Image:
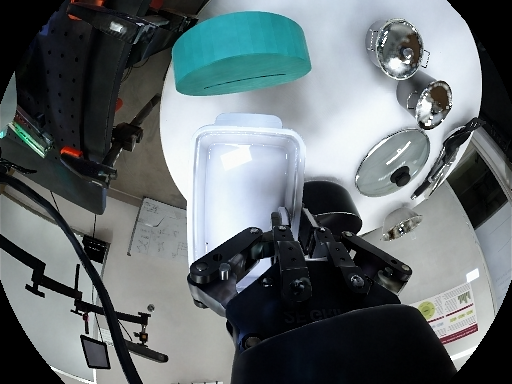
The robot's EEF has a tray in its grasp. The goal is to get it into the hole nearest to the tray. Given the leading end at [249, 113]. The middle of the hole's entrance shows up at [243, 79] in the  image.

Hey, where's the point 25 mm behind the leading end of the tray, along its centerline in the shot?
[246, 141]
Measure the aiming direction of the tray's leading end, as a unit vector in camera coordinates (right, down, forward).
[0.07, -0.99, -0.10]
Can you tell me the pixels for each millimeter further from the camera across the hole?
0.3
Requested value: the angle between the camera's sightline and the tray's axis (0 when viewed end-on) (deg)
72
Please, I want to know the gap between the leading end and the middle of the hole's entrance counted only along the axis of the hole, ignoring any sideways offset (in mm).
33.3
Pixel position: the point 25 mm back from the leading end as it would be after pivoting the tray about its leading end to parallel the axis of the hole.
[253, 141]
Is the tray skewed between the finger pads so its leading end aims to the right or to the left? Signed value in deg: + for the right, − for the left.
-1
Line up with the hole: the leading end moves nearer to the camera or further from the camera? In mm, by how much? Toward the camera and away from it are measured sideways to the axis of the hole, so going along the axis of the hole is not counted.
Can't tell exactly from this view: somewhere between 1.0 mm nearer and 15.0 mm further. A closer look or another angle would help.
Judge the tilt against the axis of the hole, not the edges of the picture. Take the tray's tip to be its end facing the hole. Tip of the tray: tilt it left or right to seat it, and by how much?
Left by 13°
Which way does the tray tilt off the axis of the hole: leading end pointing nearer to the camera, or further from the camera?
Further
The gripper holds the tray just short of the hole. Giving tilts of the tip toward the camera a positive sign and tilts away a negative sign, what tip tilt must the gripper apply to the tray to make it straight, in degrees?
+14°
